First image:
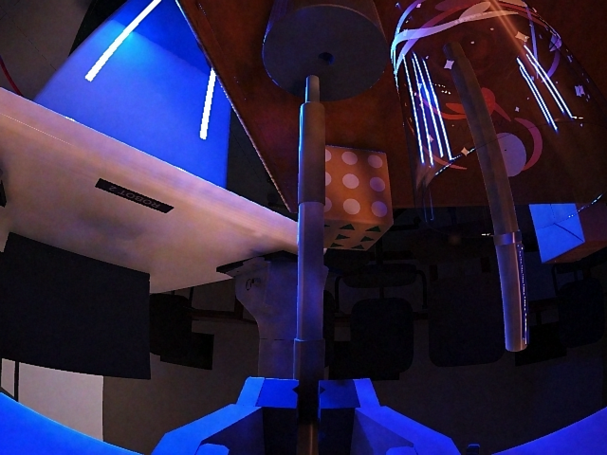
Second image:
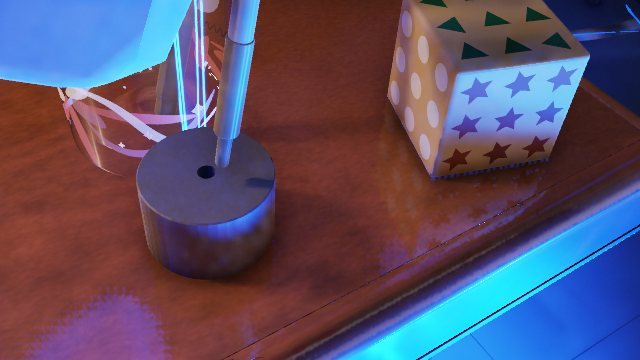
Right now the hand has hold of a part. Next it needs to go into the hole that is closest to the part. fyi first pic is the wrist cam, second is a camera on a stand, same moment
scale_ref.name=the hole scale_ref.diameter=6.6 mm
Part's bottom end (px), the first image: (312, 78)
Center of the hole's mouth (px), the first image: (325, 59)
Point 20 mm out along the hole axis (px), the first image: (326, 92)
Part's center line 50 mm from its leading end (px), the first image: (311, 201)
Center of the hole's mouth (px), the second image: (206, 172)
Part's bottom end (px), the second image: (221, 163)
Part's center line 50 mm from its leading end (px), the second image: (240, 40)
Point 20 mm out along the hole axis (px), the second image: (203, 130)
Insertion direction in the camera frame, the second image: [-0.06, 0.69, 0.72]
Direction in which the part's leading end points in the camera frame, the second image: [-0.20, 0.73, 0.65]
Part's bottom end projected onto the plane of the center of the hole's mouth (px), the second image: (222, 178)
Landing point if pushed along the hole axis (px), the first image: (313, 67)

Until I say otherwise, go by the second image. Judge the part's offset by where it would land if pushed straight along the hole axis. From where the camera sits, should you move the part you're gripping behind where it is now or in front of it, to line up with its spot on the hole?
Behind

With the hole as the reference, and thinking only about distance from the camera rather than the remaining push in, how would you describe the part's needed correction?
Further from the camera

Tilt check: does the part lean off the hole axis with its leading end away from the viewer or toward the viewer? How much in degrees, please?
Toward, 3°

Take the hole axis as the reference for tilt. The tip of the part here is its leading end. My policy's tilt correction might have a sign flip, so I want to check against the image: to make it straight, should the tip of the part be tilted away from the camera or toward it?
The tip should be tilted away from the camera.

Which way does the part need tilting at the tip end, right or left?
Right

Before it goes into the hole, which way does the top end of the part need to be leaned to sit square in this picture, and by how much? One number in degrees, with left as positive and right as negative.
9°

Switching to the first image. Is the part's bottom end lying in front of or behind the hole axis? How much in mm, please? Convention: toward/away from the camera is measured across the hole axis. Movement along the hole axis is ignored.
Behind, 4.3 mm

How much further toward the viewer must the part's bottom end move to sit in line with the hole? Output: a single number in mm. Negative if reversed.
4.3

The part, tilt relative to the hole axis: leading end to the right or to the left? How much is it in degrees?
0°

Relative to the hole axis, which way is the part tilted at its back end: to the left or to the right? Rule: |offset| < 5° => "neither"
neither

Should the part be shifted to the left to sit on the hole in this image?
No

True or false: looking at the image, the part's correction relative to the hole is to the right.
True
